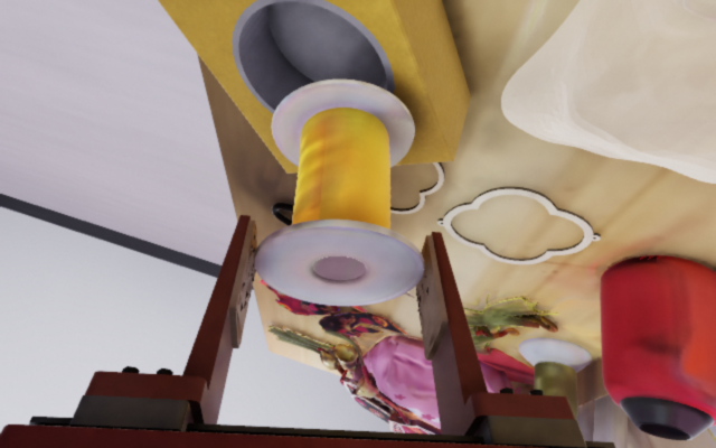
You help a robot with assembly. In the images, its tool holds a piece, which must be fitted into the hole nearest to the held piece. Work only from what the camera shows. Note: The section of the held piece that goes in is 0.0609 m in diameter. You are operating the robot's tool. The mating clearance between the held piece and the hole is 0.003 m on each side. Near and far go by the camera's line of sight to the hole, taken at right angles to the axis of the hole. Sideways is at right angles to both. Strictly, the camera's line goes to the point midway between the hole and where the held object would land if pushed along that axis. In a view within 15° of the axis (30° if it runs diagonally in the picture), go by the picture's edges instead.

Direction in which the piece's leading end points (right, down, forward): [0.03, -0.85, 0.52]

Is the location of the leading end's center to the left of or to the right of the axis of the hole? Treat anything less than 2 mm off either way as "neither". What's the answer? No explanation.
Right

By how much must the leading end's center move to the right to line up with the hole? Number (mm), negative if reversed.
-22.6
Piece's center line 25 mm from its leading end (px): [340, 179]
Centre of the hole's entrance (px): [311, 75]
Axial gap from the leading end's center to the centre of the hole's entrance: 15.0 mm

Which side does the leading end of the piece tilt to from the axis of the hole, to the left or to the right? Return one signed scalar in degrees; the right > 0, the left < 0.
-15

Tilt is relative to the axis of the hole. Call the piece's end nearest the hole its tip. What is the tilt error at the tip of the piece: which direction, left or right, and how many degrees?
Left, 15°

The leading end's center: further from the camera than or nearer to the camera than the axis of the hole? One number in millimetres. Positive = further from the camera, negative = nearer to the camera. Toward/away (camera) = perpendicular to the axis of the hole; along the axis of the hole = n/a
5.6
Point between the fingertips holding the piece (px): [339, 248]
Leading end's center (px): [343, 132]
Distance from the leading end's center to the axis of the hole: 23.3 mm
